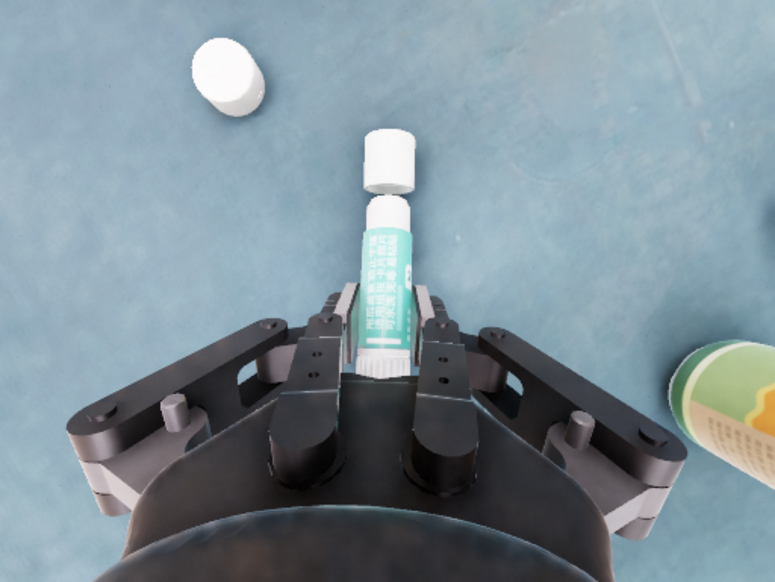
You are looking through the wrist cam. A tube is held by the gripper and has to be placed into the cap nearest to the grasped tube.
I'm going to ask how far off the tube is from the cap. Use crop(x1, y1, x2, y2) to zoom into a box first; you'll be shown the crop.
crop(220, 100, 470, 350)
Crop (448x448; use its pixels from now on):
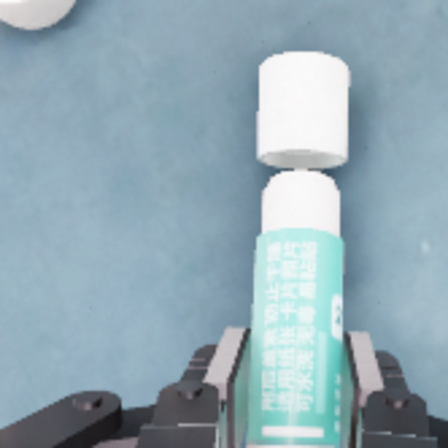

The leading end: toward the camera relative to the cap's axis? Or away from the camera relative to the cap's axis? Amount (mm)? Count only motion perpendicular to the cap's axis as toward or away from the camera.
Can't tell exactly from this view: probably between 15 mm toward and 0 mm. I'd look again from closer, or from another side.

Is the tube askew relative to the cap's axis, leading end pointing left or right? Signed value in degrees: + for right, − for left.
1

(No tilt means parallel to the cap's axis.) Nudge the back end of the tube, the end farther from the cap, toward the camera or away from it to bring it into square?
Away from it

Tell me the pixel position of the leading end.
(302, 185)

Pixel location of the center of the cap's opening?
(302, 160)

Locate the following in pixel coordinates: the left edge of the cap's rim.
(263, 159)

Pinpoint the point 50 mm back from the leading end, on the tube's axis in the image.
(295, 362)

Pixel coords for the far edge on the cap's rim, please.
(302, 168)

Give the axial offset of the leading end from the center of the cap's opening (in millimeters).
7 mm

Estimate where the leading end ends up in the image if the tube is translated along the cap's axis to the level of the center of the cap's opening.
(302, 158)
